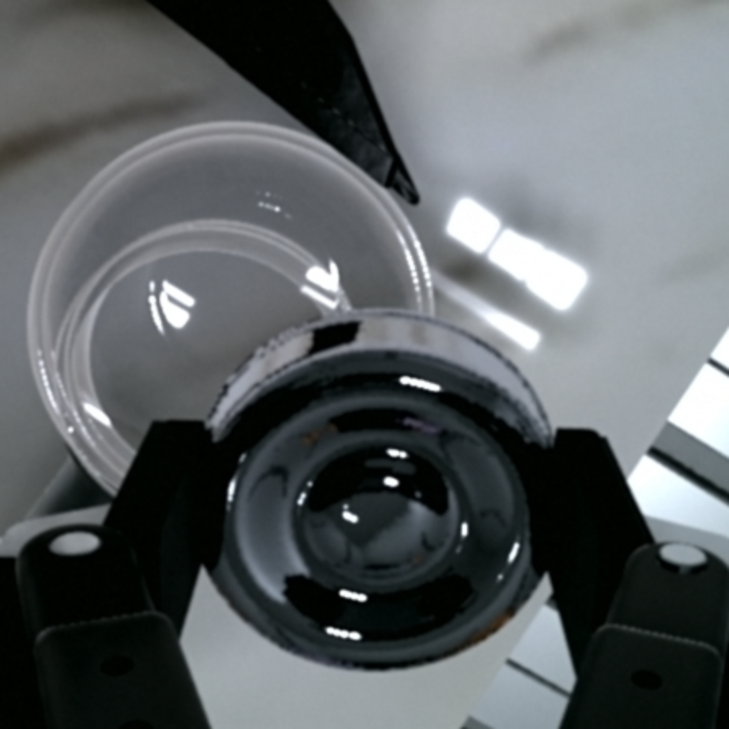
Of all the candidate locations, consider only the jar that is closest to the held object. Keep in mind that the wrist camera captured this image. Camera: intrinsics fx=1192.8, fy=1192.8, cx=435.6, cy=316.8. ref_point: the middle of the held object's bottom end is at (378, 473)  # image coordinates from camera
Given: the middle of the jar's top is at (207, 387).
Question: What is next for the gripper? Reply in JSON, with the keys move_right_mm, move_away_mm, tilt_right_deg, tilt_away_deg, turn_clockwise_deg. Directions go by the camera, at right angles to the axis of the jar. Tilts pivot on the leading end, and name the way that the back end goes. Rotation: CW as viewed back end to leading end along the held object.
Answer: {"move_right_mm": -27.6, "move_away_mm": -4.8, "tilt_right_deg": -1, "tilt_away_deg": -9, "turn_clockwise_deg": 0}

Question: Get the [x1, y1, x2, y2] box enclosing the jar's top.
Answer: [52, 238, 358, 529]

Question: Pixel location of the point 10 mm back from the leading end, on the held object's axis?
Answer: (378, 508)

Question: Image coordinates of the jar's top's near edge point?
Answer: (232, 236)

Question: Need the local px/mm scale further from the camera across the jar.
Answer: 6.2

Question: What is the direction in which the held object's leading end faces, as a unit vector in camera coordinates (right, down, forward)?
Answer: [-0.05, -0.36, 0.93]

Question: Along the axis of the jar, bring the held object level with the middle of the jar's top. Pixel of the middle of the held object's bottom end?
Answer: (376, 445)
